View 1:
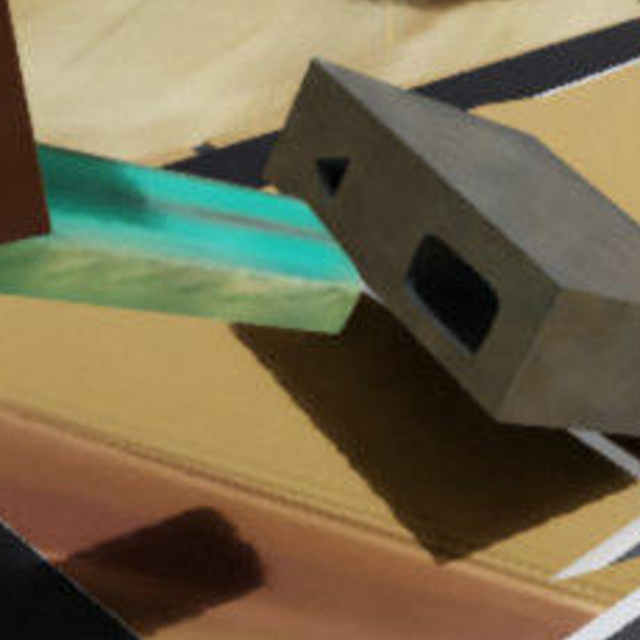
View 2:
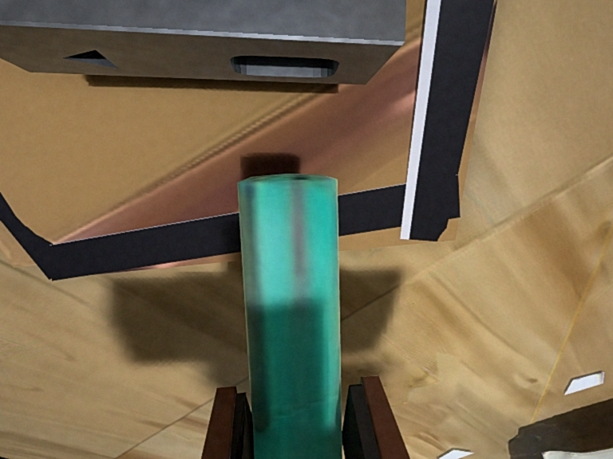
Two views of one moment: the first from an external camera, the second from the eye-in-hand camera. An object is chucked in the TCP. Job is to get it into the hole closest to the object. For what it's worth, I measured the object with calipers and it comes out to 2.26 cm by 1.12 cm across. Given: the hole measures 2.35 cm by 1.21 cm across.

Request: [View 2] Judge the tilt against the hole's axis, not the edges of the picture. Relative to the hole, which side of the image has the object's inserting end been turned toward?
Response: Left
